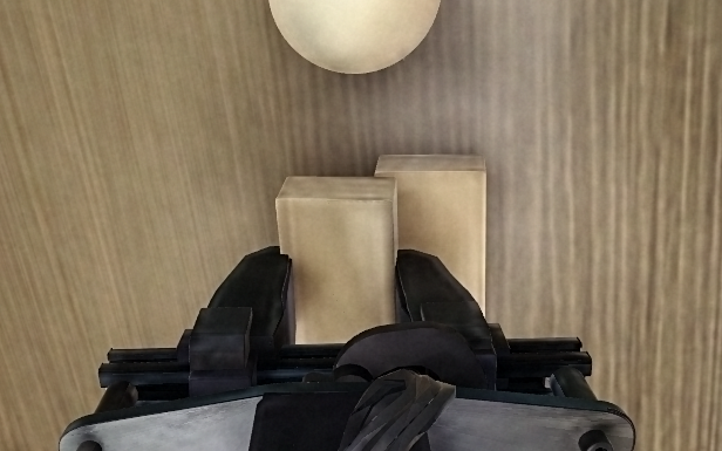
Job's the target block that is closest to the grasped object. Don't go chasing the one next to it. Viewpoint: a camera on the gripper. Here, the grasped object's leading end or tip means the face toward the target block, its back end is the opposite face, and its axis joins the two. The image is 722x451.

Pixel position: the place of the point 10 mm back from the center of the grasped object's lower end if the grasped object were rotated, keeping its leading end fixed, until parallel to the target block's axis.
[341, 293]
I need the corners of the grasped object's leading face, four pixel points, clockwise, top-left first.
[286, 175], [396, 176], [401, 364], [302, 359]
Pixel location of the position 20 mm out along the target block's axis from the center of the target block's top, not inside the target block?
[431, 359]
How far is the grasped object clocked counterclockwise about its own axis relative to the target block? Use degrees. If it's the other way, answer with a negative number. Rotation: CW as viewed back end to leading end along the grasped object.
-1
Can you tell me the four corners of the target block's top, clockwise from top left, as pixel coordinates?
[372, 171], [487, 169], [485, 446], [386, 439]
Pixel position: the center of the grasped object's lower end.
[346, 274]
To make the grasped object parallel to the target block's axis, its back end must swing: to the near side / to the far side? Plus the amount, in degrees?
2° to the near side
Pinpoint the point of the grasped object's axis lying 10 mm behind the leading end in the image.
[341, 294]
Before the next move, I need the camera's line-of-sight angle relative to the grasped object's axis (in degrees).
32
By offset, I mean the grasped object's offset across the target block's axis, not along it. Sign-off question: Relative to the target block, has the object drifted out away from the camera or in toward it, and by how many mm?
In toward the camera, 13 mm
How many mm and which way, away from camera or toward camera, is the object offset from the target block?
13 mm toward the camera.
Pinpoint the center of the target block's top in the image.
[432, 317]
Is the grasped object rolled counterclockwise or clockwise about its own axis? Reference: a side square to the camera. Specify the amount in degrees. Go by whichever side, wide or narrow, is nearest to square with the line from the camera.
14° counterclockwise
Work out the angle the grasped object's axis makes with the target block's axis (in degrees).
2
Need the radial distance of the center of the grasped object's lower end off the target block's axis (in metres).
0.029
